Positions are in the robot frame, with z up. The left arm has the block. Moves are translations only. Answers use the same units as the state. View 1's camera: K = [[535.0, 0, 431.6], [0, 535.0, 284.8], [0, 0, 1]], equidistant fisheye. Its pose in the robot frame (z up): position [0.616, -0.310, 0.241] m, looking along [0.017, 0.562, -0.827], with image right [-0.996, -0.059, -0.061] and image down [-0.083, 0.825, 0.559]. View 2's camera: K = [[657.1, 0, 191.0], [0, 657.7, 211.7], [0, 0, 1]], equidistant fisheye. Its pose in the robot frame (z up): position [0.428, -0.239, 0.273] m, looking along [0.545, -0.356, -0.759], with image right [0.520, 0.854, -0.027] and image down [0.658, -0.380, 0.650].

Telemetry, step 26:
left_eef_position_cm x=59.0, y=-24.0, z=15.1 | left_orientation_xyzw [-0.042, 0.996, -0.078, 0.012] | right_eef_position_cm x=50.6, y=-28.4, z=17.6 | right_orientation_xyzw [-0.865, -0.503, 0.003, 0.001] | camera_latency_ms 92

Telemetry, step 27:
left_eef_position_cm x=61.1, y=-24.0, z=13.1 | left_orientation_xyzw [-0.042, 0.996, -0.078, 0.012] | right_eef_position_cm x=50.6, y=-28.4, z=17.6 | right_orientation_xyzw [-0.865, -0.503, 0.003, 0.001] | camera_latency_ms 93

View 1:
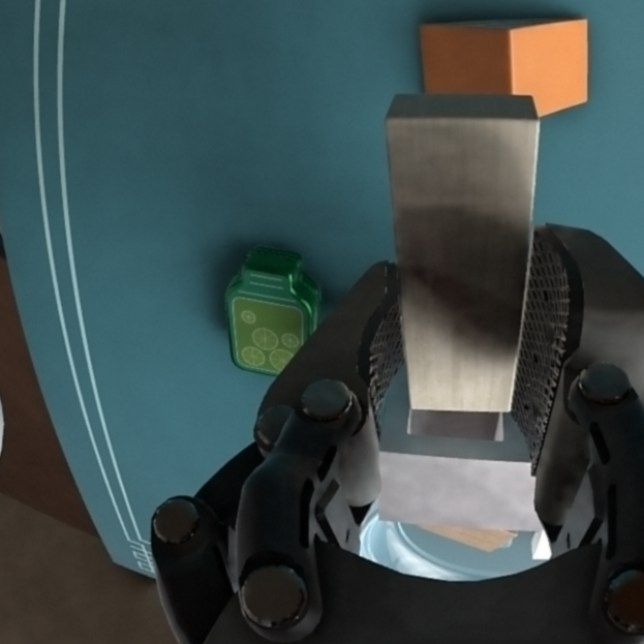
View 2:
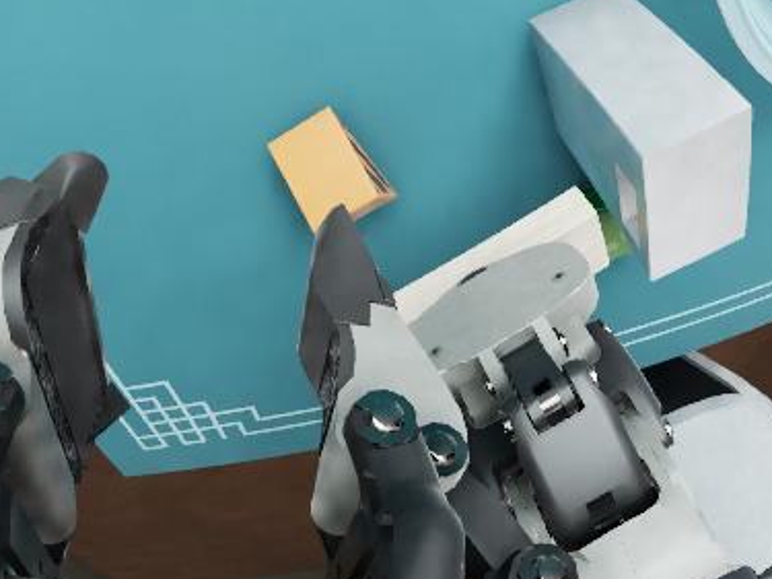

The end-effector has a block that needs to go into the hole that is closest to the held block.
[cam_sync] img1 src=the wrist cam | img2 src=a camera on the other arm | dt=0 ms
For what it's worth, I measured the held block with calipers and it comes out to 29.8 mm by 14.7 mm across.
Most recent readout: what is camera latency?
93 ms

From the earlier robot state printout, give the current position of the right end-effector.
x=50.6, y=-28.4, z=17.6
